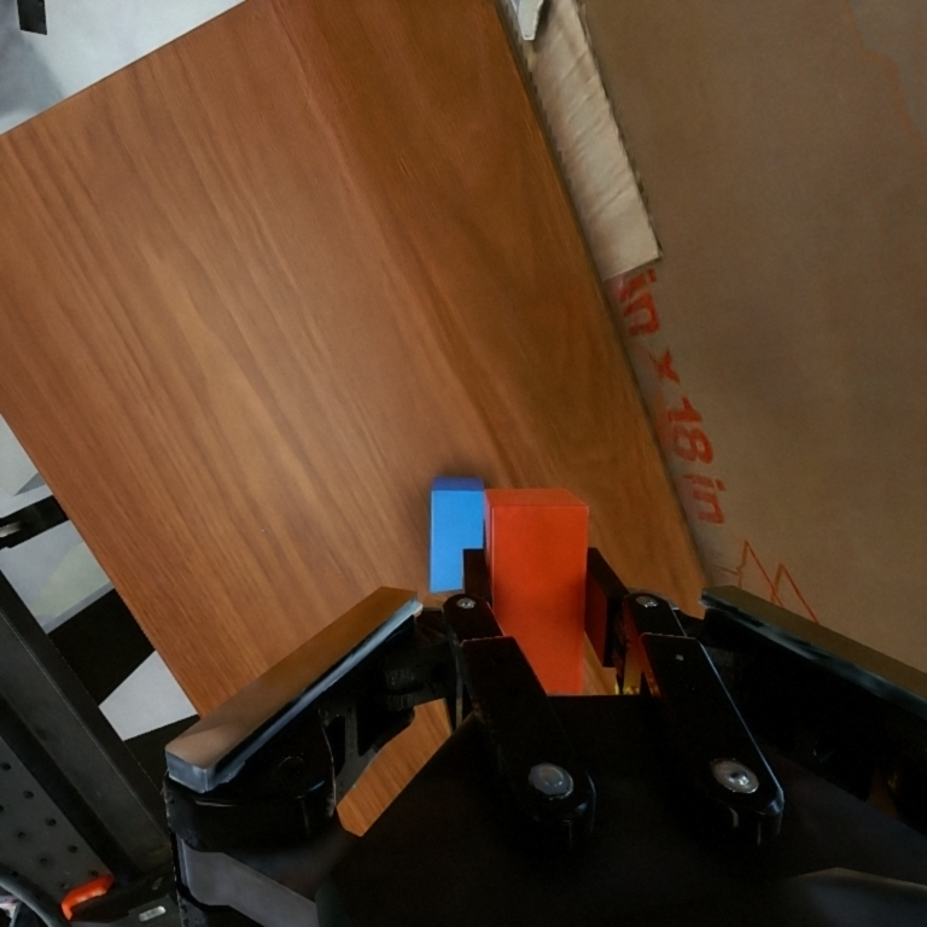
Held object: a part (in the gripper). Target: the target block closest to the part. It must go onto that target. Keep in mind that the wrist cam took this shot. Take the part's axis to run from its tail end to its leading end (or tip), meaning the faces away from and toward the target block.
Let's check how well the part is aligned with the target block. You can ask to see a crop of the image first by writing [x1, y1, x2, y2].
[320, 320, 690, 690]
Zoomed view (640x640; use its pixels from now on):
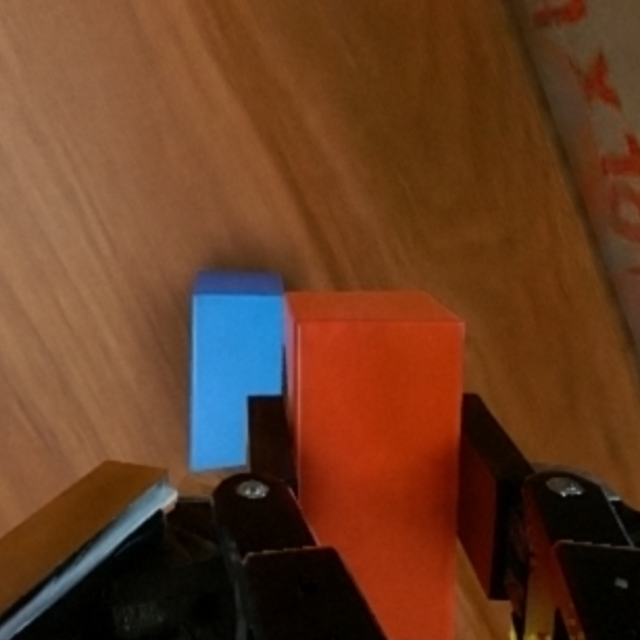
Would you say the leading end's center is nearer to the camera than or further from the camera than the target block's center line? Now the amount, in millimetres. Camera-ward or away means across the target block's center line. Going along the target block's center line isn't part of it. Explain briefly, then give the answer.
Leading end at (352,432), target block at (236,386)
Gap along the axis ≈ 86.1 mm
Pushed straight on, it lands at (317,311)
Its miss has a component of 65.9 px nearer to the camera
Scale that way ≈ 3.04 px/mm
Offset = 65.9 / 3.04 = 21.7 mm
Answer: nearer, 21.7 mm
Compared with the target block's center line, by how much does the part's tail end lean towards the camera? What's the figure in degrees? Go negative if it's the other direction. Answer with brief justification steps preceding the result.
If it were straight, the part would be seen about 26° from end-on
It's seen about 21° from end-on
Its tail end leans 26 - 21 = 5° nearer to the camera, so its leading end points further from the camera
Answer: +5
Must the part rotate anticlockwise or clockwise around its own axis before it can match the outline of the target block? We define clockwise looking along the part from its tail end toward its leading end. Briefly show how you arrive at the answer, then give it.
Across its leading end, its midline runs from (282,432) to (422,432)
Matched to the target block, that would run from (282,430) to (422,433)
So it's rolled about 2° anticlockwise
Answer: clockwise
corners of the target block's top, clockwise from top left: (191,292), (286,295), (279,475), (188,473)
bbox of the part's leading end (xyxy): [281, 290, 426, 568]
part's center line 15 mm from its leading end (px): (363,458)
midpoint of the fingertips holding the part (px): (358,439)
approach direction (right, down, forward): [0.00, -0.22, 0.98]
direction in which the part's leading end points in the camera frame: [-0.01, -0.12, 0.99]
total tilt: 6°
